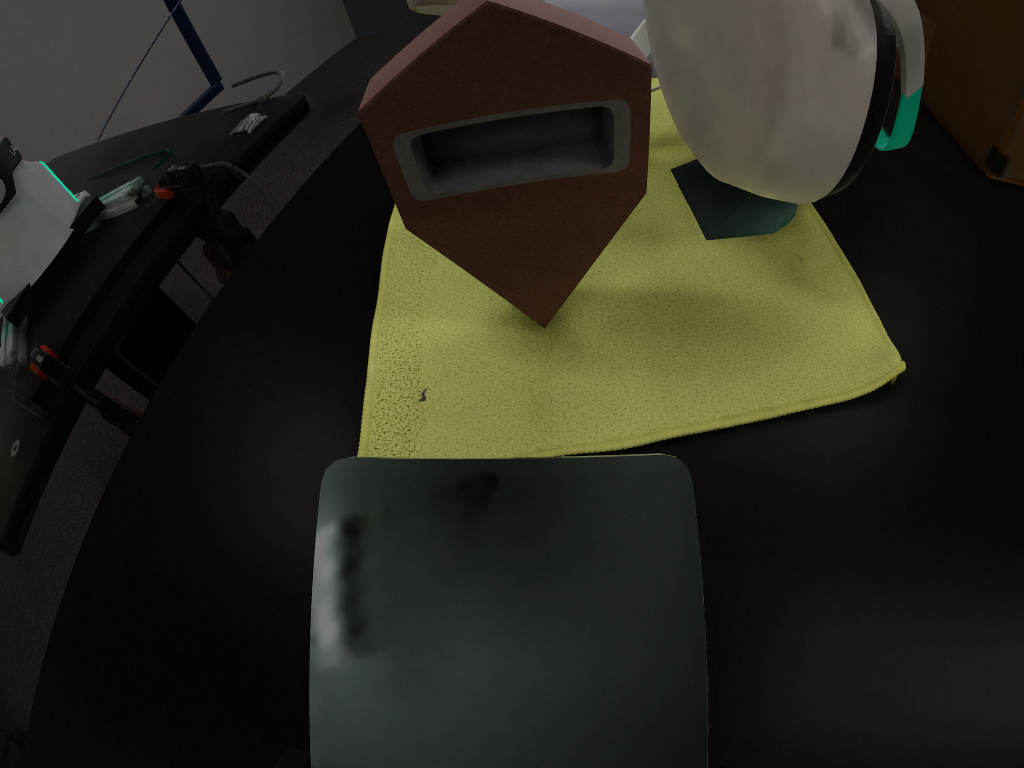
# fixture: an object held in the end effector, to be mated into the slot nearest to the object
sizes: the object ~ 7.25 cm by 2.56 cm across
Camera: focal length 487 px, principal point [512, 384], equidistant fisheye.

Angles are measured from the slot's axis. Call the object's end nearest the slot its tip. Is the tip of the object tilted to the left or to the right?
The tip is tilted to the right.
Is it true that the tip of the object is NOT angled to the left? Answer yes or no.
yes
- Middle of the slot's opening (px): [515, 149]
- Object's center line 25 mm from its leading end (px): [507, 591]
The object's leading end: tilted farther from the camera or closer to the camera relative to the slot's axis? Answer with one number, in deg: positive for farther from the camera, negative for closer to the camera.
-4
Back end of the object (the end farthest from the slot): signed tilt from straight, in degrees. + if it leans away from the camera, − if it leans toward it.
4°
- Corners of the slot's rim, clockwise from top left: [407, 137], [613, 105], [614, 167], [427, 195]
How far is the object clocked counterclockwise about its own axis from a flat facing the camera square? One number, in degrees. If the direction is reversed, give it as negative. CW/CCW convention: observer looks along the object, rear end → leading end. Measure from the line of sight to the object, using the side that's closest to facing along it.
1
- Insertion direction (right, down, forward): [-0.07, -0.86, 0.50]
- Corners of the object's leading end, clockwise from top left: [329, 451], [682, 447], [651, 479], [364, 482]
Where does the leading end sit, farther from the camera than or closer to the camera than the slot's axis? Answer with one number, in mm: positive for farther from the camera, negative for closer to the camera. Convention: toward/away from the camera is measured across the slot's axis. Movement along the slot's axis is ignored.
-7.7
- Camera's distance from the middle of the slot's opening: 19.1 cm
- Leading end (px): [506, 469]
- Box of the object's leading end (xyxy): [329, 447, 682, 482]
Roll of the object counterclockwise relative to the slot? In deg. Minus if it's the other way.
-8
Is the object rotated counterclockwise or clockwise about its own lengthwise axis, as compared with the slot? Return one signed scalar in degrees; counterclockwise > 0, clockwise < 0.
-8
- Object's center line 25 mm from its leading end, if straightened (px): [515, 590]
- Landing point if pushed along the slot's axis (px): [483, 135]
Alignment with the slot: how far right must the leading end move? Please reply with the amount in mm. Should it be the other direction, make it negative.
11.1
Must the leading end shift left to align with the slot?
No
